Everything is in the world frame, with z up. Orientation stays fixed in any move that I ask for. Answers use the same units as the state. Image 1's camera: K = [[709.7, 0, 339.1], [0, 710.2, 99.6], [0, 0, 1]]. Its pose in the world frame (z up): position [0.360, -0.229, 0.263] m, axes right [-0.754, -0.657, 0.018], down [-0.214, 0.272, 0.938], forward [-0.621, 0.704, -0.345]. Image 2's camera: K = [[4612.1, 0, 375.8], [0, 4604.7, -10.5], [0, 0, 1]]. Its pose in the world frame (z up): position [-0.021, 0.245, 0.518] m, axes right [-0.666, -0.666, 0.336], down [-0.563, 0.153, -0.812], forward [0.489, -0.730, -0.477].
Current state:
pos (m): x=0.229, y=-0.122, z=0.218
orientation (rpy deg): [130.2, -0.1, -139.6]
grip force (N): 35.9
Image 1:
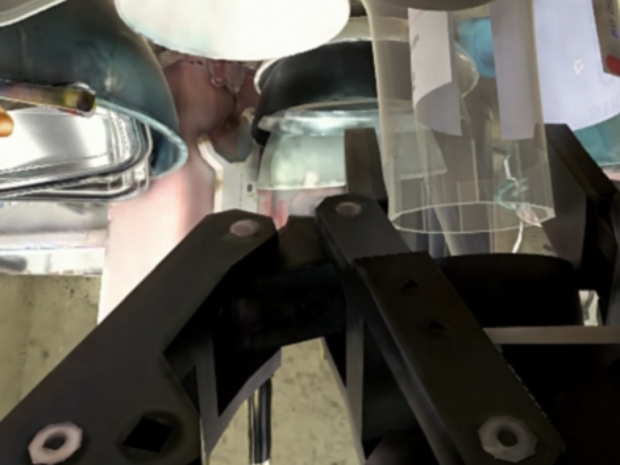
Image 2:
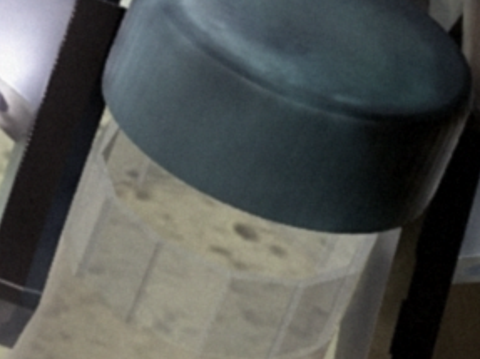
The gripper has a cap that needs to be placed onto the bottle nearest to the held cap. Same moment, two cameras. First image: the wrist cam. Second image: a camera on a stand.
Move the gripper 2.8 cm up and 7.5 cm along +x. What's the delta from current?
x=0.075, y=0.000, z=0.028
